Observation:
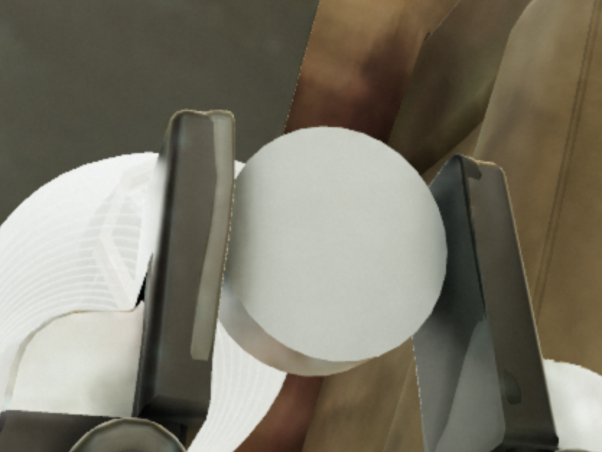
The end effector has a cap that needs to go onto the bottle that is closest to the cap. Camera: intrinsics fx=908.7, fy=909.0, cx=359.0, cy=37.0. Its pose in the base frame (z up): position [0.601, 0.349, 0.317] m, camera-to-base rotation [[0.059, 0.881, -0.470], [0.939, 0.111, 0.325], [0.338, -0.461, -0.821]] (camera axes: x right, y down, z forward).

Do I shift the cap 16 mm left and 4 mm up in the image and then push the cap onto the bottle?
Yes. It's already straight, so go ahead.
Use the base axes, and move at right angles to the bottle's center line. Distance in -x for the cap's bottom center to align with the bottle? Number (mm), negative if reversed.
4
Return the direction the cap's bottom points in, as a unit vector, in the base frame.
[-0.01, 0.01, -1.00]
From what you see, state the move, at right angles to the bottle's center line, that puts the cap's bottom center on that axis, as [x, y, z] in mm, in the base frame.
[-4.5, -15.5, 0.0]
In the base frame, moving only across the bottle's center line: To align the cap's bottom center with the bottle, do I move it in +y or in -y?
-y
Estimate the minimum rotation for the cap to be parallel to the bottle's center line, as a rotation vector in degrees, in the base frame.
[0, 0, 0]
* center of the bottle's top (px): [193, 229]
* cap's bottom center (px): [310, 261]
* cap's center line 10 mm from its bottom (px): [333, 241]
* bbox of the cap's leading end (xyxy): [202, 158, 410, 375]
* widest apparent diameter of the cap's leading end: 221 px
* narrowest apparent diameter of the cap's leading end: 205 px
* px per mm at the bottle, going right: 7.4
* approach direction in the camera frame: [-0.34, 0.46, 0.82]
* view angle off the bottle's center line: 19°
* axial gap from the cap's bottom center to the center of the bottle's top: 3 mm
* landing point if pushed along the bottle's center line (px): [304, 266]
